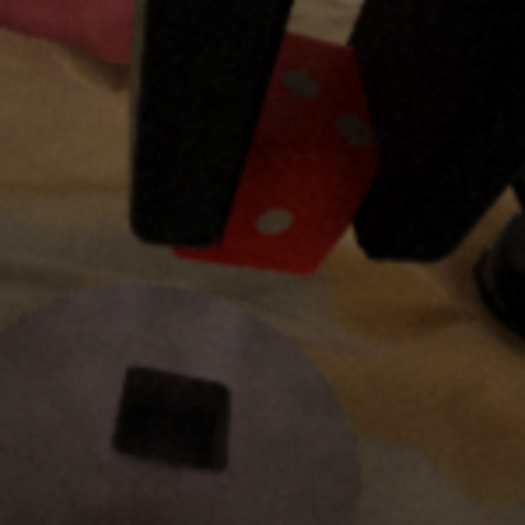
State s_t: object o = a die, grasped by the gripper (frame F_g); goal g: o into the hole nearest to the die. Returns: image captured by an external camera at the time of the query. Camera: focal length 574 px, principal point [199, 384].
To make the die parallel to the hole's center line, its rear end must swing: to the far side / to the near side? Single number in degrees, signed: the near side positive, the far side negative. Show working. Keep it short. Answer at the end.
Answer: If it were straight, the die would be seen about 59° from end-on
It's seen about 46° from end-on
Its rear end leans 59 - 46 = 13° to the near side, so its leading end points to the far side
Answer: -13

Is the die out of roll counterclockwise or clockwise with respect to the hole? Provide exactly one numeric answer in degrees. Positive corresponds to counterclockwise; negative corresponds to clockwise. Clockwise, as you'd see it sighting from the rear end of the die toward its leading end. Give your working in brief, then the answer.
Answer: Across its leading end, its midline runs from [165, 201] to [304, 223]
Matched to the hole, that would run from [166, 190] to [304, 233]
So it's rolled about 10° counterclockwise
Answer: +10

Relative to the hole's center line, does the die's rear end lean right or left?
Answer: Right

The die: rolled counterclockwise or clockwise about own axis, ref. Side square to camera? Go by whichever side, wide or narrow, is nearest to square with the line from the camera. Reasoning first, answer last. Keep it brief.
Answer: Across its leading end, its midline runs from [165, 201] to [304, 223]
Square to the camera, that would run from [171, 178] to [302, 246]
So it's rolled about 25° counterclockwise
Answer: Counterclockwise

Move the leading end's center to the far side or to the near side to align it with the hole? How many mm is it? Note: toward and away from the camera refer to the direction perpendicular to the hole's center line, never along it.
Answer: Near side, 1.8 mm

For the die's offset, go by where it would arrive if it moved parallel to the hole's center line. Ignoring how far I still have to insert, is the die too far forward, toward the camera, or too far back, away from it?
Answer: It's too far back.
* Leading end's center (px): [237, 212]
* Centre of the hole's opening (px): [175, 416]
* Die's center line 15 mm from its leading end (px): [298, 89]
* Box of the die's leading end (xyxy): [163, 145, 313, 282]
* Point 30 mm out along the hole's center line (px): [234, 252]
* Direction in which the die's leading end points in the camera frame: [-0.28, 0.42, 0.86]
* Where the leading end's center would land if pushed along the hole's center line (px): [171, 404]
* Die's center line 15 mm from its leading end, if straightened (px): [288, 63]
